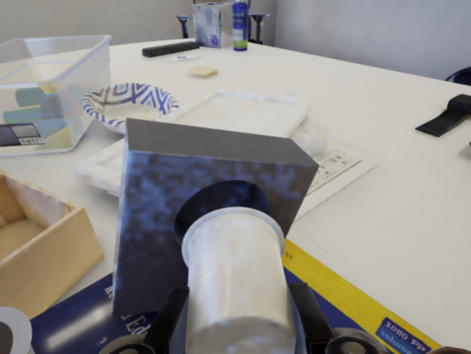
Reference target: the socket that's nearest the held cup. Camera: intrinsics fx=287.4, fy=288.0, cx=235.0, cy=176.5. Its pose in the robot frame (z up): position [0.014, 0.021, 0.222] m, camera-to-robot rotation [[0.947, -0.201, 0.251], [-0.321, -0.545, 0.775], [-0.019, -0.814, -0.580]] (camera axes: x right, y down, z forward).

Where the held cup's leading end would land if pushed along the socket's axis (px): (224, 227)
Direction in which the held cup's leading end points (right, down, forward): [-0.06, -0.51, 0.86]

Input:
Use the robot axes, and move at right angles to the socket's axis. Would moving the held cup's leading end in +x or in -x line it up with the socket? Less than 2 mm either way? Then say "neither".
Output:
neither
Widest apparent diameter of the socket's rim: 101 px
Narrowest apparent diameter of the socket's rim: 70 px

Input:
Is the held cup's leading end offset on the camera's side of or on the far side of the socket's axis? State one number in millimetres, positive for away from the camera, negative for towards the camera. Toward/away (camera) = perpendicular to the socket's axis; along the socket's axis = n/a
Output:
3.5

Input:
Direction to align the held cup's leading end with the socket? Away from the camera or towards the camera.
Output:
Towards
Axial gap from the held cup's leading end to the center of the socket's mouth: 14.9 mm

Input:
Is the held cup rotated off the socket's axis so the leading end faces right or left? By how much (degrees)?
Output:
13.2 degrees right
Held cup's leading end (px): (233, 249)

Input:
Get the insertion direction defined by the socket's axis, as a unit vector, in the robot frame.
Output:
[0.00, 1.00, 0.00]

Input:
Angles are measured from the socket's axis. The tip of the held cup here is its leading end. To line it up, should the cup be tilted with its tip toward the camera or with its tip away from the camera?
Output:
Tilt it 8.6° with its tip toward the camera.

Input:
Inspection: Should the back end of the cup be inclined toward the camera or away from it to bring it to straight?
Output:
The back end should be inclined 8.6° away from the camera.

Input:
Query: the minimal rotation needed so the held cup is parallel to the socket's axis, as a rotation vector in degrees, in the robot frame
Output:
[5, 0, 15]
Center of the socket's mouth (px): (224, 221)
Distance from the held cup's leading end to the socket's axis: 3.6 mm
